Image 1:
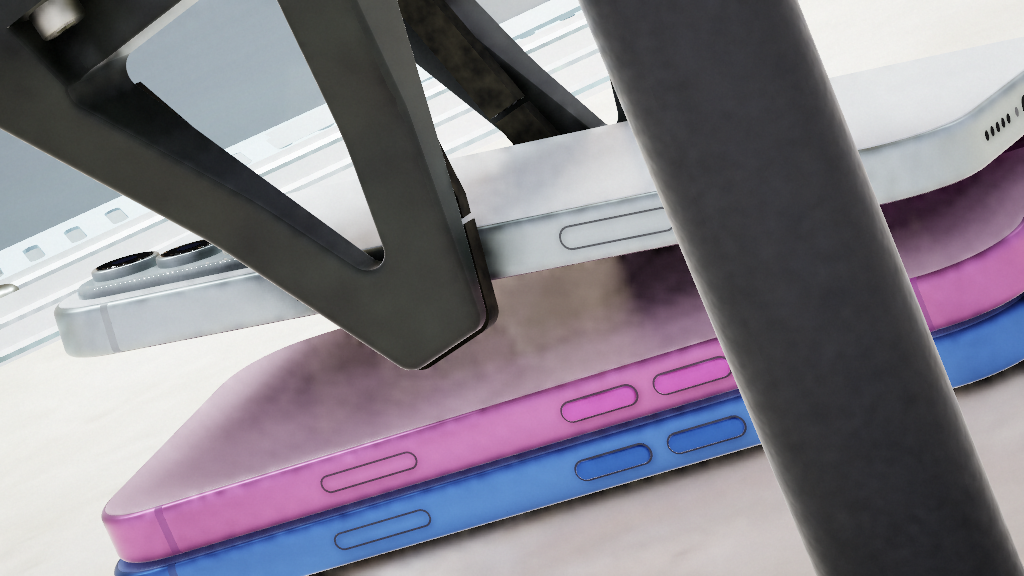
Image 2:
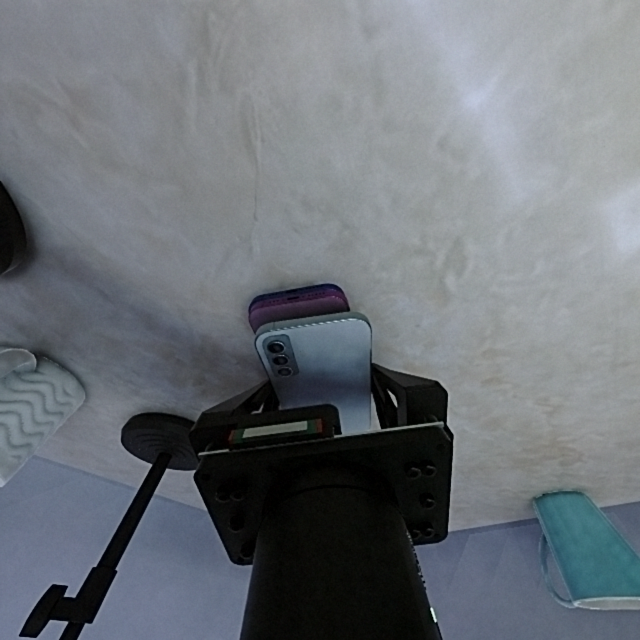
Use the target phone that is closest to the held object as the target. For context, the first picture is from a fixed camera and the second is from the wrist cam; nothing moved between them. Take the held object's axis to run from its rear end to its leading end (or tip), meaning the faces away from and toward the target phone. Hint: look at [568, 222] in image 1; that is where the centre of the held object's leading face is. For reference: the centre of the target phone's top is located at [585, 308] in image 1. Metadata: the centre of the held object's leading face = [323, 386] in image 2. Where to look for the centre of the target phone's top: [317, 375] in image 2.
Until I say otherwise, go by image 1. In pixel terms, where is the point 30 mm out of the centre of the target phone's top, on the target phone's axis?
[507, 123]

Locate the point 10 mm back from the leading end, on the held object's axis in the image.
[550, 157]

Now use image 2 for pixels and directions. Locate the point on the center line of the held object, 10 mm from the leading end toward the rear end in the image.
[324, 398]

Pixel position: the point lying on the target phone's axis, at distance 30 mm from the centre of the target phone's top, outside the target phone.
[315, 407]

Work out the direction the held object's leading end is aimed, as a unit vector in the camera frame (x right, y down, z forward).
[-0.07, -0.65, 0.75]

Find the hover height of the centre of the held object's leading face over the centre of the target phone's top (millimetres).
11.7

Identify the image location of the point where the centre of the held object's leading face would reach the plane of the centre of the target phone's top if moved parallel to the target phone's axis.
[324, 375]

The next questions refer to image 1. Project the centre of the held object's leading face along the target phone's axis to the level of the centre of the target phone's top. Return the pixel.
[598, 293]

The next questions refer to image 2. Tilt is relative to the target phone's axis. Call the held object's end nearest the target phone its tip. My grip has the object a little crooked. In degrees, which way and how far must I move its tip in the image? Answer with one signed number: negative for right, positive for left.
-7°

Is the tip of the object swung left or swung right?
It's swung left.

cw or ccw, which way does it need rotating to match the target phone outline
ccw

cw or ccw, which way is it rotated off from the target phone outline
cw

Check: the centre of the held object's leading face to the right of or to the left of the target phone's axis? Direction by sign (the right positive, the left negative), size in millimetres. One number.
5.7

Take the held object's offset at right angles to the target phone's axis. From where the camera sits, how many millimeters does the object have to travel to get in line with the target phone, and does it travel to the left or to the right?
5.7 mm, to the left

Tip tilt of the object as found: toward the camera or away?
As found, the tip is tilted 4° toward the camera.

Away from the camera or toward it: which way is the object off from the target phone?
toward

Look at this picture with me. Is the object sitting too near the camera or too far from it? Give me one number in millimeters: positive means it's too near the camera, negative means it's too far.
+1.1 mm
